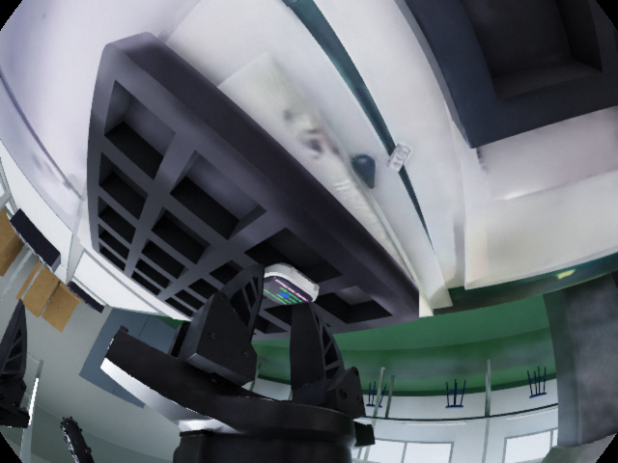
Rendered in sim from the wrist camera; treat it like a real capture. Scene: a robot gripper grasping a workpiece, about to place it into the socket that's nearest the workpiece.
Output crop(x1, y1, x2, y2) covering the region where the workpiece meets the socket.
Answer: crop(200, 180, 360, 340)
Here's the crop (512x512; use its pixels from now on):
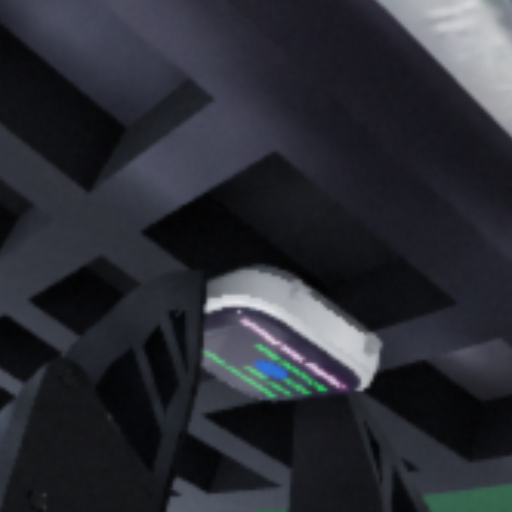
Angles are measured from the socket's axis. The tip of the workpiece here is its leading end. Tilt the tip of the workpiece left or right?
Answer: Left
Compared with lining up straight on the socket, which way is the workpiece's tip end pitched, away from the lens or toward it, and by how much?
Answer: Toward the lens, 5°
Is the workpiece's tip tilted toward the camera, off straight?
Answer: Yes.
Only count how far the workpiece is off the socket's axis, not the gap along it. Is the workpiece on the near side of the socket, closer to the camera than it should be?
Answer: Yes
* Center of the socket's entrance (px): (292, 268)
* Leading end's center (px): (274, 313)
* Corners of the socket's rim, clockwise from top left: (138, 231), (275, 149), (460, 304), (306, 352)
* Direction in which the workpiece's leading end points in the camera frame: [0.31, -0.75, 0.58]
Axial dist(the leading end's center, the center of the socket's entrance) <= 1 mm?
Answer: No
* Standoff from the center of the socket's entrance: 0.0148 m
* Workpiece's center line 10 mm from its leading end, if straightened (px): (260, 353)
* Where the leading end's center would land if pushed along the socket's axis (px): (294, 259)
